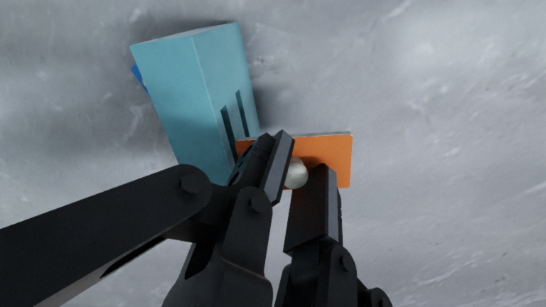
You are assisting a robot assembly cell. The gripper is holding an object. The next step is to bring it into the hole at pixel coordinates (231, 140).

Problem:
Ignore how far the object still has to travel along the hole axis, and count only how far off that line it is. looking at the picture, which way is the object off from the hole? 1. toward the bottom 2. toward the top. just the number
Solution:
1
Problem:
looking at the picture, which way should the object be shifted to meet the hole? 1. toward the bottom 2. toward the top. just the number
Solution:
2
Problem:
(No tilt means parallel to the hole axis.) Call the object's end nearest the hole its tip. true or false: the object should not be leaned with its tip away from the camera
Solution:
false
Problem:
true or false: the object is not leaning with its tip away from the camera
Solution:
true
